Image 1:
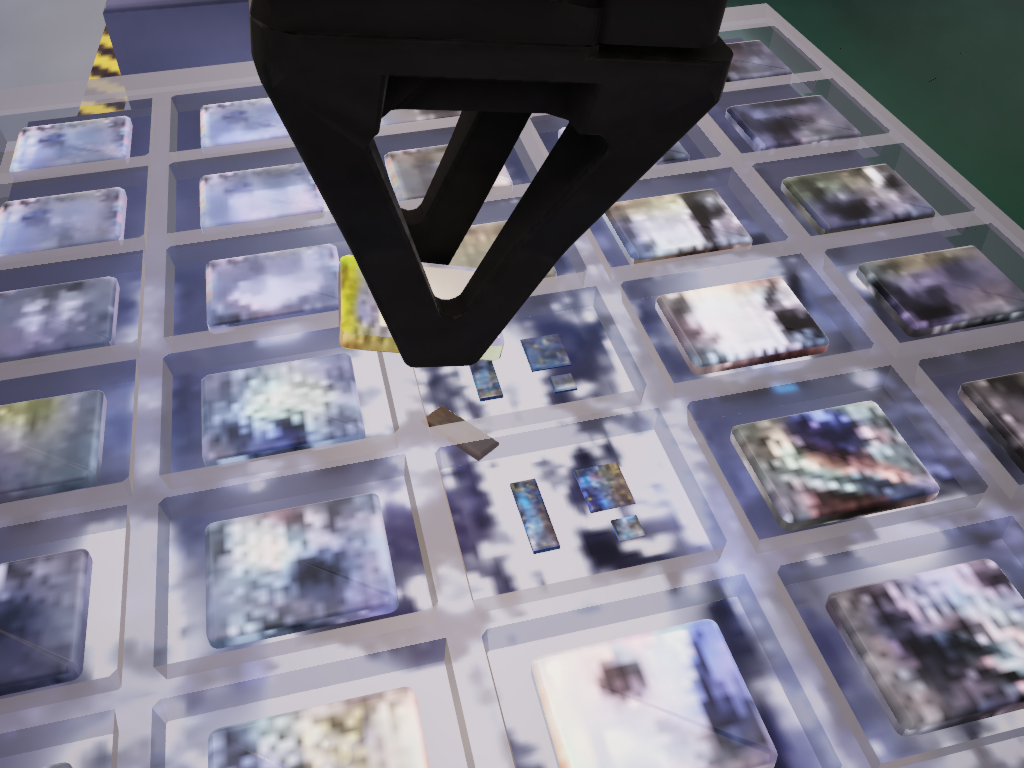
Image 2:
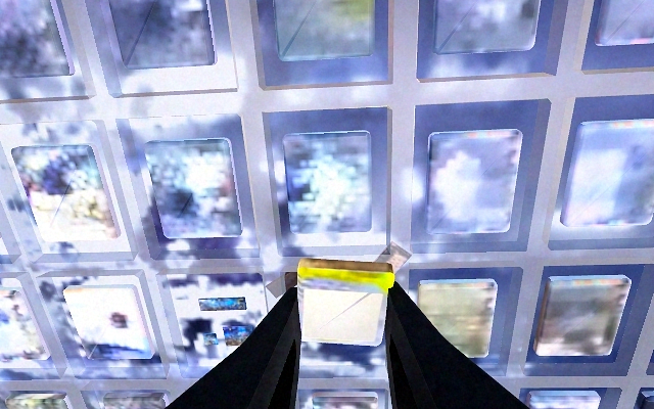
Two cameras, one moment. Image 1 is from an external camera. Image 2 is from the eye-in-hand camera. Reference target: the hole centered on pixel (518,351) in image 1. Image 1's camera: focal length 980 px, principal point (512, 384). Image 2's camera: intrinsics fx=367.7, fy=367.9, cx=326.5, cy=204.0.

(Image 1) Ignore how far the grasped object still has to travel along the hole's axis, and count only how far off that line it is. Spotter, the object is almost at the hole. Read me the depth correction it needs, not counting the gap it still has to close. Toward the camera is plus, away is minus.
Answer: -1.0 mm
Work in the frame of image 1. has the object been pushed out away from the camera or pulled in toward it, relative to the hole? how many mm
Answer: pulled in toward the camera, 1.0 mm
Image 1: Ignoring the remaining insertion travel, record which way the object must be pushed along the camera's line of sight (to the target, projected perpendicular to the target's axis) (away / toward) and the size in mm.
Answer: Away, 1.0 mm
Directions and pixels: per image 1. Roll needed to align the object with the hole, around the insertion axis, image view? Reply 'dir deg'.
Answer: ccw 6
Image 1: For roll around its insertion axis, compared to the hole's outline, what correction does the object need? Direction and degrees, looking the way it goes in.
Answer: Counterclockwise 6°
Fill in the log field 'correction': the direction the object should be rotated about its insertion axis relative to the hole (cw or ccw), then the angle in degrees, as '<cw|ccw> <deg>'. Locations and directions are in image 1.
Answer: ccw 6
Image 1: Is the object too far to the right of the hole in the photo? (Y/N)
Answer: N
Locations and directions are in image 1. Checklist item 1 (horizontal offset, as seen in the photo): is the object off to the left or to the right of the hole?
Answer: Left
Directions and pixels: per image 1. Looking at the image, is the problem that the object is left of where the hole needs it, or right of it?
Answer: It's left of it.
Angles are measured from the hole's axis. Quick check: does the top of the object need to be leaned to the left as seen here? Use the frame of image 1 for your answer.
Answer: Yes.
